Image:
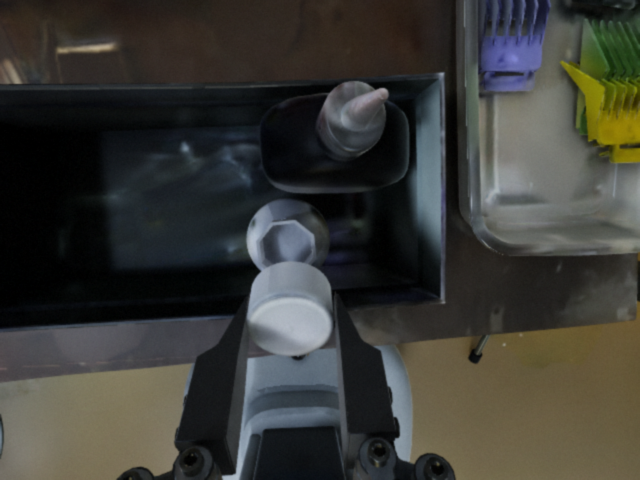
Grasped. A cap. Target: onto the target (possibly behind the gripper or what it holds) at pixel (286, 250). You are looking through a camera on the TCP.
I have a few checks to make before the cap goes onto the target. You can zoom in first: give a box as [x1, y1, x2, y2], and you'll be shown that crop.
[210, 160, 400, 350]
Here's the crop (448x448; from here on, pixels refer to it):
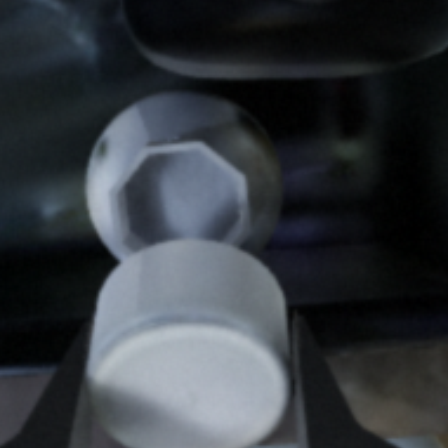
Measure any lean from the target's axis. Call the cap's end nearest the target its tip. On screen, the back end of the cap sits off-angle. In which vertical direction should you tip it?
Up
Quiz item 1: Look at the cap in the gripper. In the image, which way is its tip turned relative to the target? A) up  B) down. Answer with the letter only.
A
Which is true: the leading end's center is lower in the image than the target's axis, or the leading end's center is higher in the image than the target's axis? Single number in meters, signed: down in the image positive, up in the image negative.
0.0146
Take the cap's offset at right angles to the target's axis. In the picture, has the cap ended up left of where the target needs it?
No
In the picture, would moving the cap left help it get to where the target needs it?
Yes
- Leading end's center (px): (192, 313)
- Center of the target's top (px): (181, 212)
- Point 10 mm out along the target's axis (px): (179, 221)
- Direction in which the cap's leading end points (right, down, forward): [-0.06, -0.56, 0.82]
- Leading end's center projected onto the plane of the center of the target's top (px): (194, 289)
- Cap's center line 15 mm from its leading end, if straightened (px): (191, 338)
